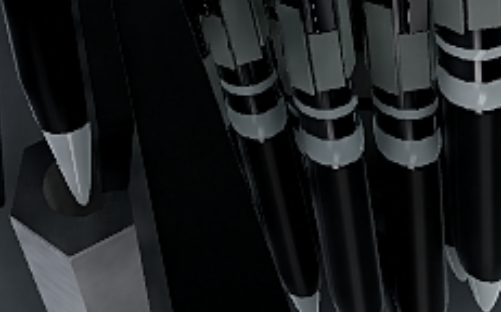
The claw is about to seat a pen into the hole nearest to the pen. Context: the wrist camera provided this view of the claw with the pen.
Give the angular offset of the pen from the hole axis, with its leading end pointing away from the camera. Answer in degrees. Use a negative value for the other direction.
-20
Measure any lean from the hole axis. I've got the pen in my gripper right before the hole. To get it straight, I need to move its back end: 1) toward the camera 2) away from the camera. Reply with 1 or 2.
1
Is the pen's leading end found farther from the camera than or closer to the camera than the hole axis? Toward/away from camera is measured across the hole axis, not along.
closer
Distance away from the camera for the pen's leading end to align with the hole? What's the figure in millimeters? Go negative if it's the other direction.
4.6
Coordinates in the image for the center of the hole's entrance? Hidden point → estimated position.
[78, 182]
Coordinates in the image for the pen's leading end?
[83, 201]
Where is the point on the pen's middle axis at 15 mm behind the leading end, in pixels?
[65, 116]
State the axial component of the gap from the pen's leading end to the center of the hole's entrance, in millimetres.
1.9
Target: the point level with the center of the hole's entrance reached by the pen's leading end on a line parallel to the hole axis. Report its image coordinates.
[85, 208]
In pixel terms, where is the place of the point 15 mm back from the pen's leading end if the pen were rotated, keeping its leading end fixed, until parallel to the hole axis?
[67, 143]
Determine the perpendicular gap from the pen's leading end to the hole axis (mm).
4.6
